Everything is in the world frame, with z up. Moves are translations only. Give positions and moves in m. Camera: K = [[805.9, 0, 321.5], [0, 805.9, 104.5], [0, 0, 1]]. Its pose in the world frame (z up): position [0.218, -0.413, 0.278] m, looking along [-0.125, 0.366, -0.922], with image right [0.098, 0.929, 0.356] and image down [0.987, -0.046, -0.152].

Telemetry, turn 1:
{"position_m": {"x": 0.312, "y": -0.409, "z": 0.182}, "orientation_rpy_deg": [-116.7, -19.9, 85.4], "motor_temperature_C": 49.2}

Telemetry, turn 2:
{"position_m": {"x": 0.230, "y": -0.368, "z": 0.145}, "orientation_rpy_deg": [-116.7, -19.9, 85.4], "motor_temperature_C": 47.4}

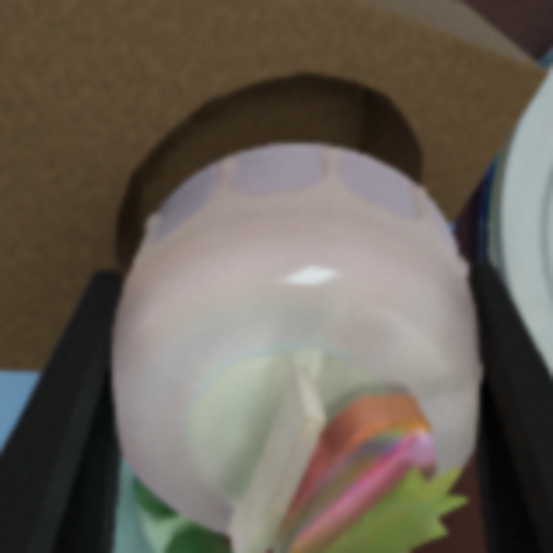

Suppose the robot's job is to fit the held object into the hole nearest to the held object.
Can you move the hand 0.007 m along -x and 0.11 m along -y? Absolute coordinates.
{"x": 0.223, "y": -0.478, "z": 0.145}
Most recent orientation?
[-116.7, -19.9, 85.4]
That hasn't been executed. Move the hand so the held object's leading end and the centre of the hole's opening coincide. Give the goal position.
{"x": 0.215, "y": -0.369, "z": 0.139}
